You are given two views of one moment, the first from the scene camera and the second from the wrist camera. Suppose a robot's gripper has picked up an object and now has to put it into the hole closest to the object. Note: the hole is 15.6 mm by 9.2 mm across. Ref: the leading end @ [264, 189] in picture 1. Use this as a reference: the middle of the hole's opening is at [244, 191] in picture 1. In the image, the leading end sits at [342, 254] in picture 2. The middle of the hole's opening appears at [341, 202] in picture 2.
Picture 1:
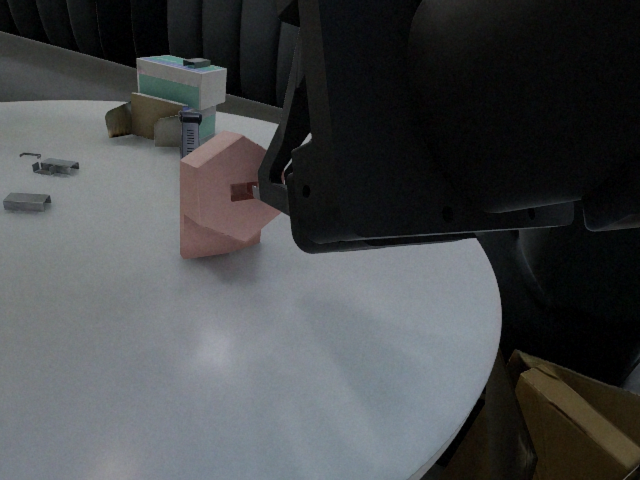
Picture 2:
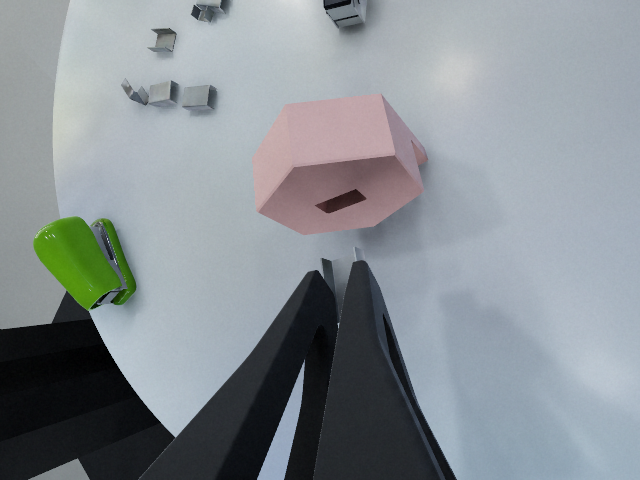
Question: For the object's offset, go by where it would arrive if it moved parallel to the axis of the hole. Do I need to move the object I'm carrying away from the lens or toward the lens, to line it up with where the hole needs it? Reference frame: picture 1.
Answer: I need to move it away from the lens.

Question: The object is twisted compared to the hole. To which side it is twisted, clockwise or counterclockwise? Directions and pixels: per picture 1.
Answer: Counterclockwise

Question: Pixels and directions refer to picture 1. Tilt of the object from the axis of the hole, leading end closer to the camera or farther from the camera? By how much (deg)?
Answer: 1° farther

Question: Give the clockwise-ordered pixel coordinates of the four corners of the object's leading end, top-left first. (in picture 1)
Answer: [252, 185], [275, 180], [275, 192], [253, 197]

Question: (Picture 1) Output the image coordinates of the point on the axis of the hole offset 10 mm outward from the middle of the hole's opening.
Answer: [254, 195]

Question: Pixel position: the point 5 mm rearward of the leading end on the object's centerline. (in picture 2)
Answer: [344, 270]

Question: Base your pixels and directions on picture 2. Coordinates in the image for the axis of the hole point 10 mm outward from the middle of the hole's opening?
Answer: [345, 229]

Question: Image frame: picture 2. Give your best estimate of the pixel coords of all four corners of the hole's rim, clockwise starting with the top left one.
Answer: [314, 205], [355, 188], [367, 199], [327, 214]

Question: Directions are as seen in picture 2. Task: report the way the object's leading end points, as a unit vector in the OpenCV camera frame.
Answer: [-0.12, -0.93, 0.35]

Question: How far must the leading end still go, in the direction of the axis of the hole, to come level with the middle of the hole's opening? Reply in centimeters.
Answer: 2.0 cm

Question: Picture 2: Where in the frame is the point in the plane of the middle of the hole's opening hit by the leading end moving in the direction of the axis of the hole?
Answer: [332, 196]

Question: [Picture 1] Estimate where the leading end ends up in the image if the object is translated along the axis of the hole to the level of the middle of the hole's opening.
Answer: [244, 180]

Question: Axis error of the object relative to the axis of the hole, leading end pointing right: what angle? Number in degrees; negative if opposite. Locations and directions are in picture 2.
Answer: 1
